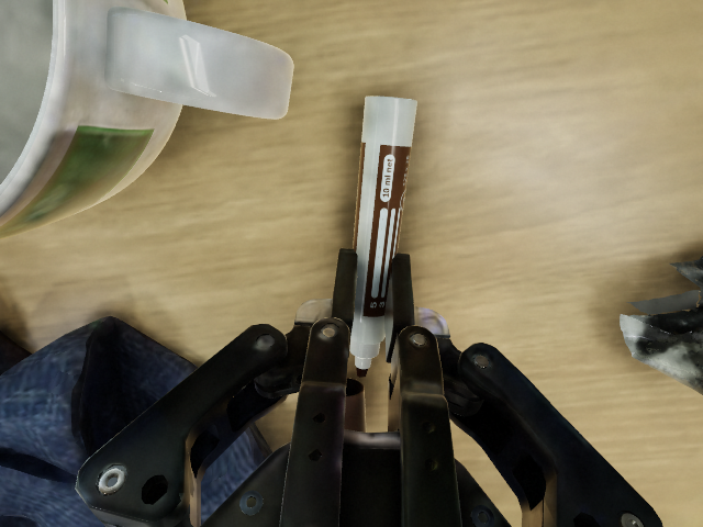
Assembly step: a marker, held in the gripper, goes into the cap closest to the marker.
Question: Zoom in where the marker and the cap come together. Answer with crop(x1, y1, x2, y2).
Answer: crop(290, 320, 420, 450)
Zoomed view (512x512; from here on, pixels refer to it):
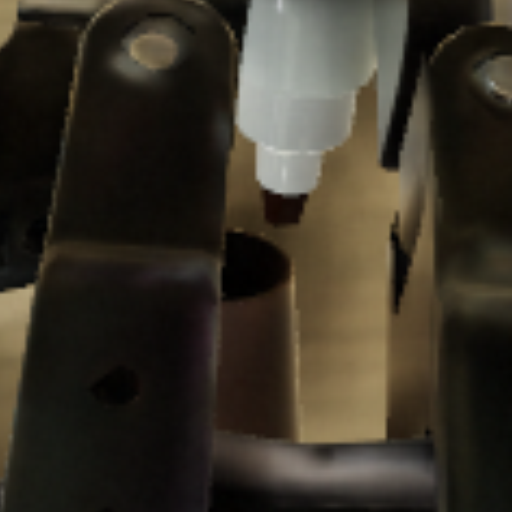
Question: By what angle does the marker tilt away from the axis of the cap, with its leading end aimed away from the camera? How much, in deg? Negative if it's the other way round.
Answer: 2
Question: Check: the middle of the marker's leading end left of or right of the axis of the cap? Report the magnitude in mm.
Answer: right, 6 mm
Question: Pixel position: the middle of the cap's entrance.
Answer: [223, 264]
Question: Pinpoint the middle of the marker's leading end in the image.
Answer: [284, 229]
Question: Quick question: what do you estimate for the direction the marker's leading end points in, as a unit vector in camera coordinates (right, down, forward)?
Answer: [-0.09, 0.95, 0.31]
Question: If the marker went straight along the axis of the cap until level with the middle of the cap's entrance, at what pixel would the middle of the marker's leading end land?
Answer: [282, 267]
